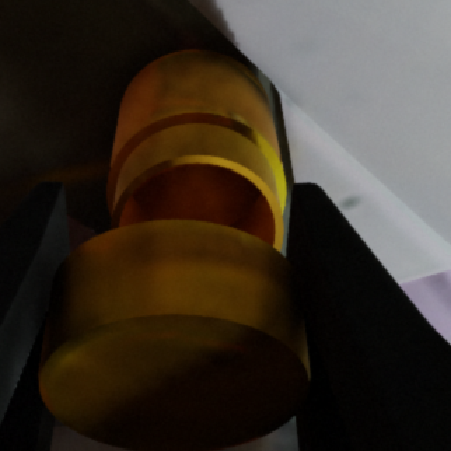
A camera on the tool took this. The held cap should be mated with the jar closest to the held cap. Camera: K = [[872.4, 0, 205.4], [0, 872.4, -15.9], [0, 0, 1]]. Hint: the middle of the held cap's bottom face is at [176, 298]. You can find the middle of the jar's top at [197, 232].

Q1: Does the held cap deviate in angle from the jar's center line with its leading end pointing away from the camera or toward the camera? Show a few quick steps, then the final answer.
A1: If it were straight, the held cap would be seen about 37° from end-on
It's seen about 57° from end-on
Its rear end leans 57 - 37 = 20° away from the camera, so its leading end points toward the camera
=> Toward
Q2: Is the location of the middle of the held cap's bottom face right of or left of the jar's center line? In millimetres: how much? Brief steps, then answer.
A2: Leading end at [176, 298], jar at [197, 232]
Gap along the axis ≈ 22.7 mm
Pushed straight on, it lands at [178, 193]
Its miss has a component of 18.9 px left
Scale that way ≈ 7.14 px/mm
Offset = 18.9 / 7.14 = 2.6 mm
=> Left, 2.6 mm
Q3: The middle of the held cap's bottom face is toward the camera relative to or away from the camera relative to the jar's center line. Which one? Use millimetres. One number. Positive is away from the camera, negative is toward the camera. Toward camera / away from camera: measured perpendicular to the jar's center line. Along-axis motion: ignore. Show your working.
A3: Leading end at [176, 298], jar at [197, 232]
Gap along the axis ≈ 22.7 mm
Pushed straight on, it lands at [178, 193]
Its miss has a component of 39.6 px toward the camera
Scale that way ≈ 6.23 px/mm
Offset = 39.6 / 6.23 = 6.4 mm
=> -6.4
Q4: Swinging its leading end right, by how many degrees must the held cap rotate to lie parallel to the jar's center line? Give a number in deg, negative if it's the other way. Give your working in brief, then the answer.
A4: Leading end at [176, 298]
10 mm back along its center line: [174, 383]
If it were straight, that would be at [175, 361]
The difference has a component of 0.5 px left
At about 9.6 px/mm, that's 0.5 / 9.6 = 0.1 mm
Its rear end leans asin(0.1 / 10) = 1° that way, so its leading end points right
=> -1
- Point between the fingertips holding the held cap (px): [178, 219]
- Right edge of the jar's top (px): [284, 232]
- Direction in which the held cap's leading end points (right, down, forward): [-0.01, -0.60, 0.80]
